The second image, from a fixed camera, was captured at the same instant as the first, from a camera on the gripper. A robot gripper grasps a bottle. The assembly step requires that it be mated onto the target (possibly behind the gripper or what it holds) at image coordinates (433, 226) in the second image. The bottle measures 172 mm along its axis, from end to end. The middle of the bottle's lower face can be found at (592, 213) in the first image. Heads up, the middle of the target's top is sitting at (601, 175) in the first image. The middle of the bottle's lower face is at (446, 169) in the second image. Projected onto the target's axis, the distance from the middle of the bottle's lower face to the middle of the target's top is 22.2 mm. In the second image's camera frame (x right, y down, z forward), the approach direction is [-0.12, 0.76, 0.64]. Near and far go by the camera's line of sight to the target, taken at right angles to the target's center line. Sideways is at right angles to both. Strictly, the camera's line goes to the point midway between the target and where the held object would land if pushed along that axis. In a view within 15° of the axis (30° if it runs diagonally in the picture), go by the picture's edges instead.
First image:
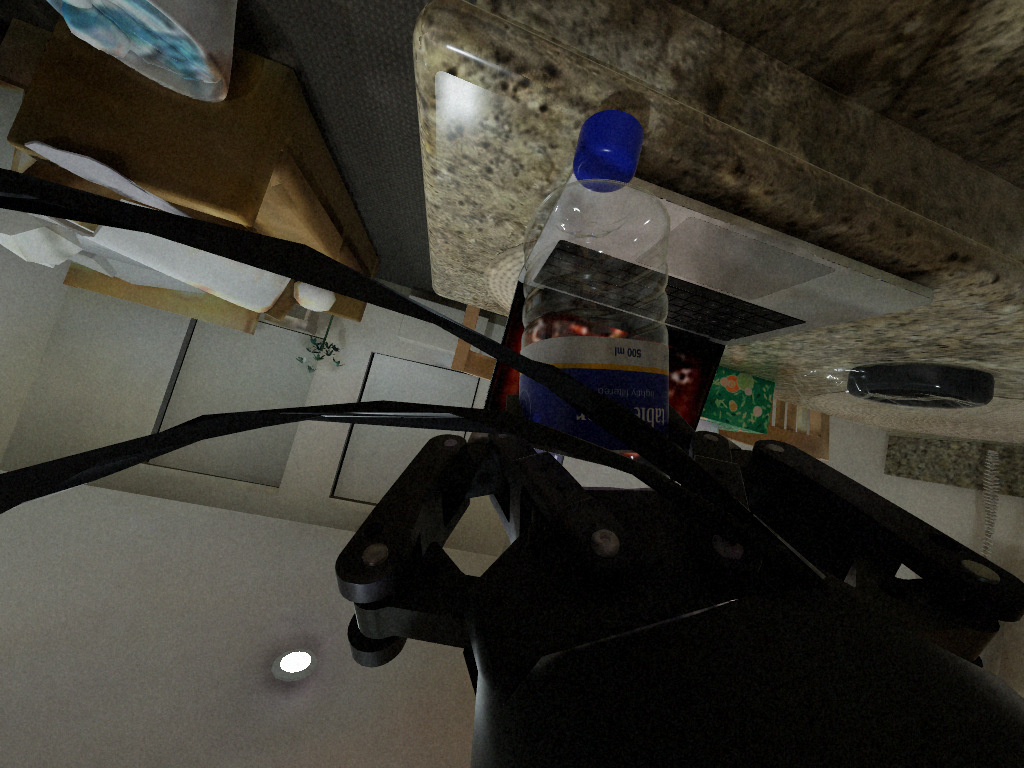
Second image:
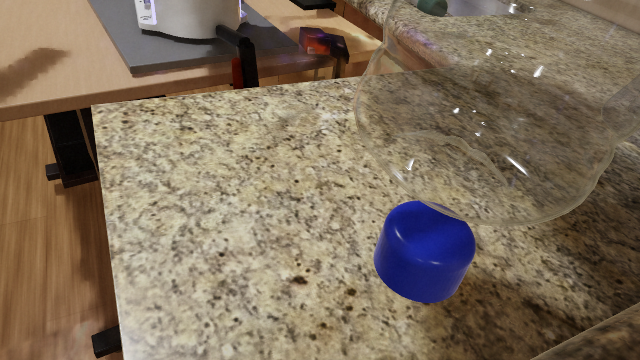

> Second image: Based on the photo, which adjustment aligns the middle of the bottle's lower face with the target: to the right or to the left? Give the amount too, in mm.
right, 3 mm
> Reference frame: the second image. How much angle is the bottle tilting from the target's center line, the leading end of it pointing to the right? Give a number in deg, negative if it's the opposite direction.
-6
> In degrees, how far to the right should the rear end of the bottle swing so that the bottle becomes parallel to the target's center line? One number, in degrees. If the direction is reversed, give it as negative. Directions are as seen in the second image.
-6
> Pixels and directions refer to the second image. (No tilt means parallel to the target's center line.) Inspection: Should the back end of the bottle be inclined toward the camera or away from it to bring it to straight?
The back end should be inclined 10° toward the camera.
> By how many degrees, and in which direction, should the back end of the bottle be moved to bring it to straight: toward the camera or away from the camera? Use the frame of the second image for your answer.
10°, toward the camera
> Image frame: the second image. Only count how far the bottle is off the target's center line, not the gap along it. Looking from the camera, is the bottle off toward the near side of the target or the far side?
Far side
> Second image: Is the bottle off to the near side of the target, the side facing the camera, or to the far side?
far
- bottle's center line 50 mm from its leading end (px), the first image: (590, 317)
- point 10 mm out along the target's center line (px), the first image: (597, 194)
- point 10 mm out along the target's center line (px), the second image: (442, 204)
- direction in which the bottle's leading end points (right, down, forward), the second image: [-0.30, 0.79, 0.53]
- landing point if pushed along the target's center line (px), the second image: (425, 221)
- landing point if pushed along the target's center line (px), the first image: (602, 171)
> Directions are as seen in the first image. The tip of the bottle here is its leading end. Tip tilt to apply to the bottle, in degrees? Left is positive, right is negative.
-12°
